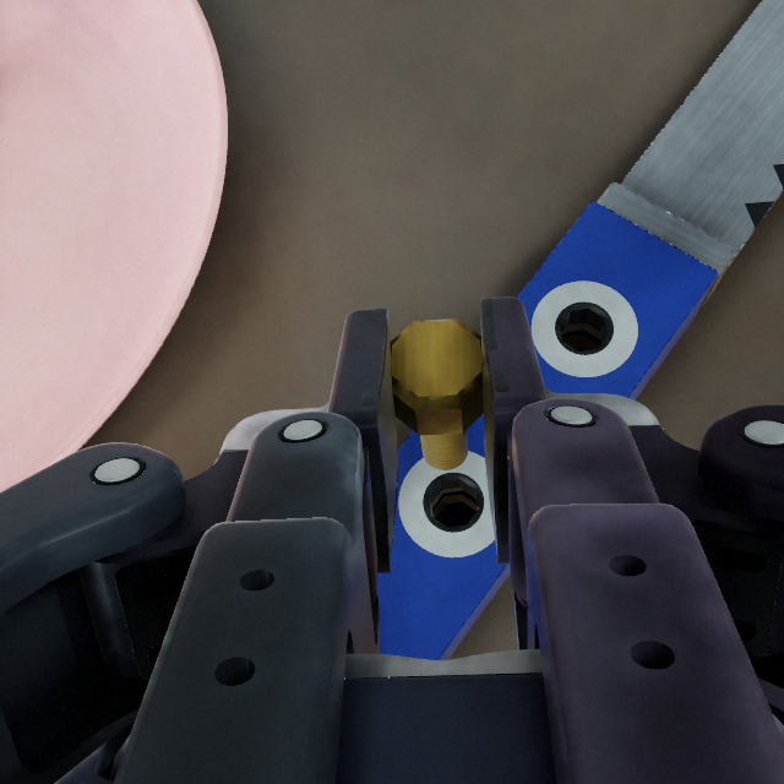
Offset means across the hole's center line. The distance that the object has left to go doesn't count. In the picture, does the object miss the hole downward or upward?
It misses upward in the picture.

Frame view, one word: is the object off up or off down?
up

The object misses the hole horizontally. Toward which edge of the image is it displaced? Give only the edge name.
left

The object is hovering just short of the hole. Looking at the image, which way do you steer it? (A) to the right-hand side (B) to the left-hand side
A

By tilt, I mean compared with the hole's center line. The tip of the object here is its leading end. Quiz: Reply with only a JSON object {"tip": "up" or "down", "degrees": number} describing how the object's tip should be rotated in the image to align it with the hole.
{"tip": "up", "degrees": 12}

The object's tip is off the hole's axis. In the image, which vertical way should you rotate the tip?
Up

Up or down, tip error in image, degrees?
Down 12°
